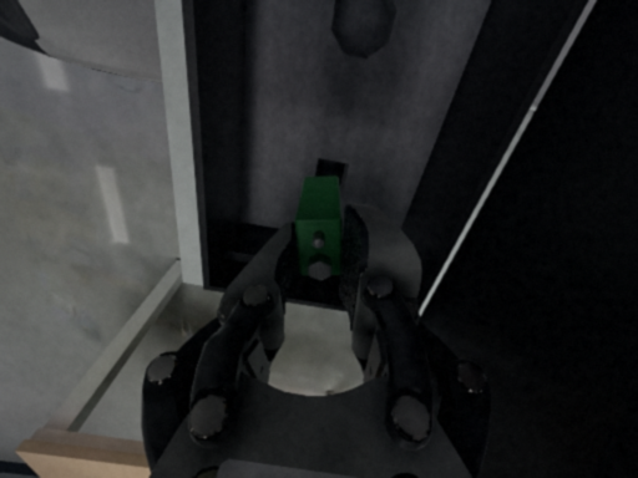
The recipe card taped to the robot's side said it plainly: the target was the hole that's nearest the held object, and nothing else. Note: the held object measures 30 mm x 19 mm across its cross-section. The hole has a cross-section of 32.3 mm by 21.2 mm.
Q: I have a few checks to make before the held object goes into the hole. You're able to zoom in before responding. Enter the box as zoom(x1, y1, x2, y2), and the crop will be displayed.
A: zoom(230, 130, 420, 320)
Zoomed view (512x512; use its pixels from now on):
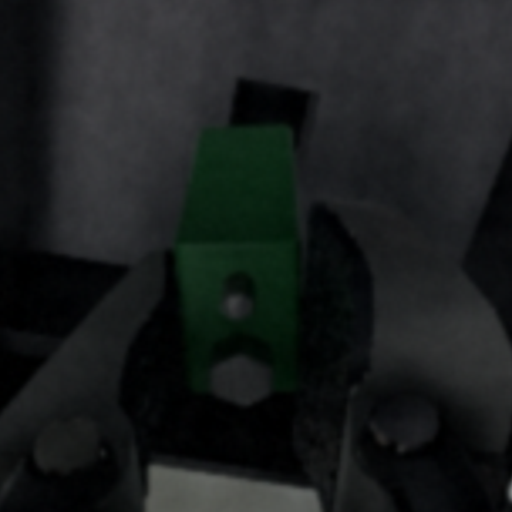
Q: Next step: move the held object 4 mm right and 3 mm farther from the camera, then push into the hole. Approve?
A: No. Turn the held object 12° clockwise, as seen from its back end. Then make that move, and guide it straight in.
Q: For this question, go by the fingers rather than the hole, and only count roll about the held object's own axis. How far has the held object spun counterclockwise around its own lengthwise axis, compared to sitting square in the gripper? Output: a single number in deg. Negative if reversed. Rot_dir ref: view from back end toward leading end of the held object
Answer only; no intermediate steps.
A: 2
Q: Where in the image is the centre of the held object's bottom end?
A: (247, 191)
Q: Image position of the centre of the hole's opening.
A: (266, 145)
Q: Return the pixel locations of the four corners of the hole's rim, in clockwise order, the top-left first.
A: (236, 76), (321, 92), (293, 208), (215, 194)
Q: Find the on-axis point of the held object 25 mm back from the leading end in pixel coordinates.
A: (244, 247)
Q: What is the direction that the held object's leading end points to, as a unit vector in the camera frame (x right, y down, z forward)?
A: [0.03, -0.54, 0.84]
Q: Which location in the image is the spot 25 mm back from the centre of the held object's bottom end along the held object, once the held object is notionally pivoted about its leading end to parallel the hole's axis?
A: (243, 247)
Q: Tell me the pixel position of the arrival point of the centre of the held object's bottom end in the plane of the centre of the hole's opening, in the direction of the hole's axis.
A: (251, 135)
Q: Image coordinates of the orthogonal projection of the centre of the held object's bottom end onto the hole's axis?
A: (264, 203)
